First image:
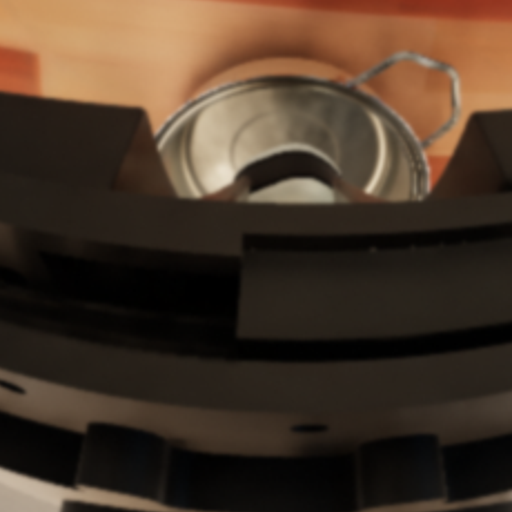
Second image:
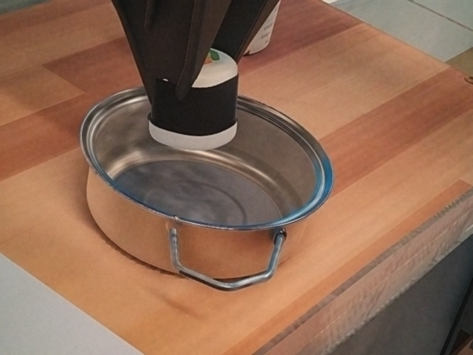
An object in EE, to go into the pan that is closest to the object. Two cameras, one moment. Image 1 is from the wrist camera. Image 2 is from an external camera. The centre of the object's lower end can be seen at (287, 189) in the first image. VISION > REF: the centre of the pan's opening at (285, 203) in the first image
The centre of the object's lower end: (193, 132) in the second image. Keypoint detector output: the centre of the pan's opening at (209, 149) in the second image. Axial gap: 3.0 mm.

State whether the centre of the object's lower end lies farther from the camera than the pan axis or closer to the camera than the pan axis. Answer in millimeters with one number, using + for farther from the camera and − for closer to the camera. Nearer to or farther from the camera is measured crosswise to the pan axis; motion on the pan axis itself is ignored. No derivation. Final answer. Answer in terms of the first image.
-9

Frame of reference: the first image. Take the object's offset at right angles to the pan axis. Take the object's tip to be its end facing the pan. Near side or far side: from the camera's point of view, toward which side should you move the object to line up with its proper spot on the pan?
Far side

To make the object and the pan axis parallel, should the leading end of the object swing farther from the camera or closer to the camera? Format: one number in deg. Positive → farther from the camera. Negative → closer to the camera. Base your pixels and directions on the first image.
-10

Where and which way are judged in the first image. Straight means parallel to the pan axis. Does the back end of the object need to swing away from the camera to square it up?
Yes
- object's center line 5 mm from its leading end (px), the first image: (287, 196)
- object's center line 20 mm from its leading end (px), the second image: (195, 84)
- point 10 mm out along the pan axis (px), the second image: (214, 128)
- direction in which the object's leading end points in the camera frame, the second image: [-0.06, 0.88, 0.46]
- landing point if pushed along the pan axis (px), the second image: (191, 139)
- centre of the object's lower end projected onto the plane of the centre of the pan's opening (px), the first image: (287, 183)

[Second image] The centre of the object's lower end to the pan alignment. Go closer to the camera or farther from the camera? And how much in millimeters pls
closer, 5 mm

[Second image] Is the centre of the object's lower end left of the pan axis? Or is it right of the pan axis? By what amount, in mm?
left, 7 mm
